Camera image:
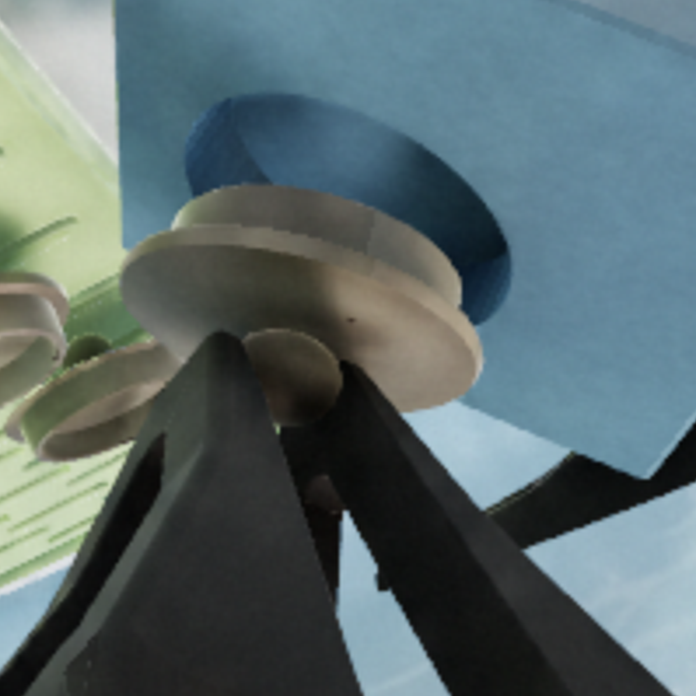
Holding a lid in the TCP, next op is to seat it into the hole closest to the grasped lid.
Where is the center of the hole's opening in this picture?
[342, 224]
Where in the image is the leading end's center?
[317, 262]
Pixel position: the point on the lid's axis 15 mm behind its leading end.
[284, 371]
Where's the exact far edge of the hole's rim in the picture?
[298, 299]
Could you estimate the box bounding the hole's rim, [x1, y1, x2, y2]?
[184, 93, 512, 336]
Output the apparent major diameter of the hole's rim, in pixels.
359
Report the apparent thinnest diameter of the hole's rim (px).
195
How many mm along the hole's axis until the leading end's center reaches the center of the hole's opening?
6.9 mm
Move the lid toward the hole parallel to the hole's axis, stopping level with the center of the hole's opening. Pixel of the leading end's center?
[340, 221]
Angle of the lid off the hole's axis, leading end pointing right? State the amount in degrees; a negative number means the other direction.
-12
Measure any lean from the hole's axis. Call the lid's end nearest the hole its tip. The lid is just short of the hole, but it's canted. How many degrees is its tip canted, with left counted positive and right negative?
+12°
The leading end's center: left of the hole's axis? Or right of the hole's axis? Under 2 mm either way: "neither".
neither
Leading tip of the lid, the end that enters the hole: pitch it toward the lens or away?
Away
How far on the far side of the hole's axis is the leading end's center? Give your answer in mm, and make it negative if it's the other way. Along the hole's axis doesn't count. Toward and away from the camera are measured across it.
-0.4
